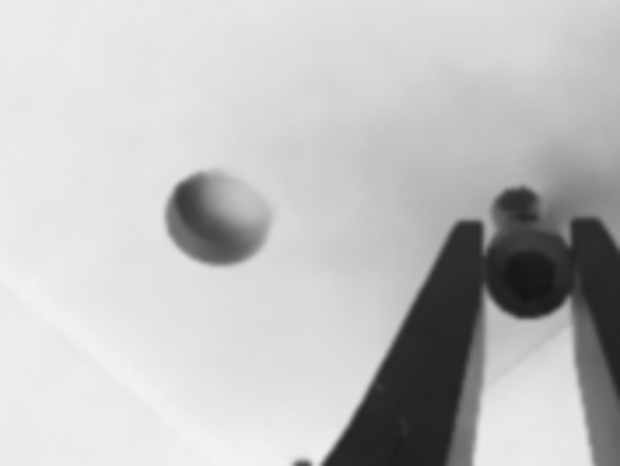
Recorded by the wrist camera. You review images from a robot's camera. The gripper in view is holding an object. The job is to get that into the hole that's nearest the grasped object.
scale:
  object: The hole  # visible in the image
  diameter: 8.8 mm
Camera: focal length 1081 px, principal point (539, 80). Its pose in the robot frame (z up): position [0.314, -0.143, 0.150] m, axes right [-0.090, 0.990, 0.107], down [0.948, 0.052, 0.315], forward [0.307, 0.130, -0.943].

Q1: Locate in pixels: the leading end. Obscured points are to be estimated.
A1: (523, 236)
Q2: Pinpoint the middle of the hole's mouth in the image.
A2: (518, 211)
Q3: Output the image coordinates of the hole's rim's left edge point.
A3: (492, 217)
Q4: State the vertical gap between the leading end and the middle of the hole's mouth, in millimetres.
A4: 3.5 mm
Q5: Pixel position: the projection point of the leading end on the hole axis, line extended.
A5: (520, 221)
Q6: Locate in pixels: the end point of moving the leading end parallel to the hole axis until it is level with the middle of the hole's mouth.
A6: (521, 227)
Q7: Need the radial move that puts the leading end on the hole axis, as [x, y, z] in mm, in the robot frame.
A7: [-2.9, -0.8, 0.0]
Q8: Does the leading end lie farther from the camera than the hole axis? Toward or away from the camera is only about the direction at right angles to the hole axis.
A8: yes
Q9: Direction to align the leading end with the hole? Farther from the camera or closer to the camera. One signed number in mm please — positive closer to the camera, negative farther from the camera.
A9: 3.0
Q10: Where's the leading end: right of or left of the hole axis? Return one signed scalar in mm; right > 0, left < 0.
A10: 0.0
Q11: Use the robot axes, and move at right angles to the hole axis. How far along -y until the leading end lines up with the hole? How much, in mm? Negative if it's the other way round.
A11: 0.8
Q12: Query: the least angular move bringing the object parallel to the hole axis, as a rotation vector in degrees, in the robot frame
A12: [-5, 15, 0]
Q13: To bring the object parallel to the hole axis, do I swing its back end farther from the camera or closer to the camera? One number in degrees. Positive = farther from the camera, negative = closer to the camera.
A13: 16
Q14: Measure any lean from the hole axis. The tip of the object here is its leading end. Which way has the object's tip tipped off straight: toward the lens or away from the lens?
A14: Away from the lens, by 16°.
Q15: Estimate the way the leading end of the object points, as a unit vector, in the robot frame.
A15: [0.27, 0.08, -0.96]
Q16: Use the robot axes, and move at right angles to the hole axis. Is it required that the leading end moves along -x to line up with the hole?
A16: yes
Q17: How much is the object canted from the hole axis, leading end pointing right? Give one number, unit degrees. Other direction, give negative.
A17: 1
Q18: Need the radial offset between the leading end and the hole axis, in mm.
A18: 3.0 mm
